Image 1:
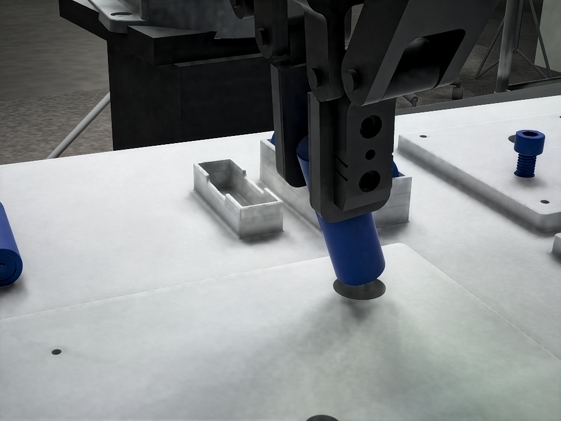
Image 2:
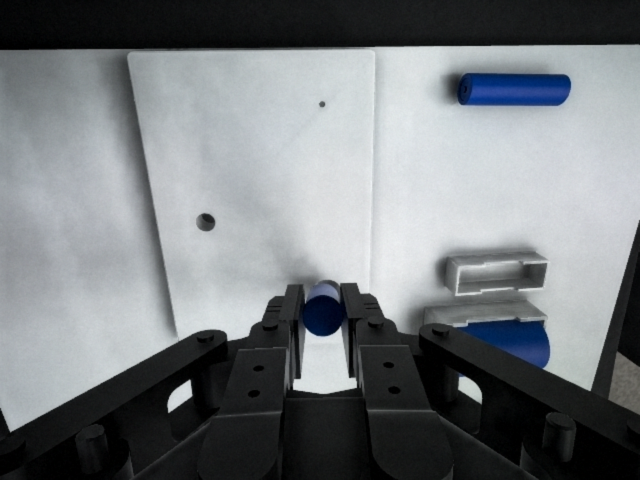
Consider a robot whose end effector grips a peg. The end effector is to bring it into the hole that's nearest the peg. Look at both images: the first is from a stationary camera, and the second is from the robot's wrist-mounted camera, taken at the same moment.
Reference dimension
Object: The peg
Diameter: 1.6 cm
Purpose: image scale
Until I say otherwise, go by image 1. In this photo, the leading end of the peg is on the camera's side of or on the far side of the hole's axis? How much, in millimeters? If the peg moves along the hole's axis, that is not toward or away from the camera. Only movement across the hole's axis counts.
camera's side, 3.0 mm
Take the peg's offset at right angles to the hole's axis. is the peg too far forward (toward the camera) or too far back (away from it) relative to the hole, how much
too far forward, 3.0 mm
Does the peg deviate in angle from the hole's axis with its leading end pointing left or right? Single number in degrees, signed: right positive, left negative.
15
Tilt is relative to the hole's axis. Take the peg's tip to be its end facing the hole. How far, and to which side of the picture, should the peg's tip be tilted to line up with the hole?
15° to the left
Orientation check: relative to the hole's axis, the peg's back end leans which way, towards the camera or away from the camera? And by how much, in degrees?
towards, 17°
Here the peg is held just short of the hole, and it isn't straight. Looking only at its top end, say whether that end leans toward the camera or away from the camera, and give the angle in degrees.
Toward the camera, 17°
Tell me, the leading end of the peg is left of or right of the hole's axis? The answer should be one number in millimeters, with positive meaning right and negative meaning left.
-0.1
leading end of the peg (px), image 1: (360, 268)
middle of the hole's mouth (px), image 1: (359, 286)
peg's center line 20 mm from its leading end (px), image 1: (346, 220)
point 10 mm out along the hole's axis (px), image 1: (361, 258)
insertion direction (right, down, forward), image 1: [-0.02, 0.92, 0.40]
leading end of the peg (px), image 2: (323, 298)
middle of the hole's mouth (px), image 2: (326, 294)
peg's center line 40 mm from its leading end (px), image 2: (322, 312)
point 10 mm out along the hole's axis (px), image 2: (328, 303)
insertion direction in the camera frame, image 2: [-0.11, -0.34, 0.94]
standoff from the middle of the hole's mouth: 8.1 mm
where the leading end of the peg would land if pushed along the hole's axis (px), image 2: (321, 291)
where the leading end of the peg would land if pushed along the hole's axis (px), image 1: (358, 291)
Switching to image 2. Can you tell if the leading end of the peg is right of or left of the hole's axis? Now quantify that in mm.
left, 2.2 mm
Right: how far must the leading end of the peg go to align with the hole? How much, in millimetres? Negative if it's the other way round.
2.2
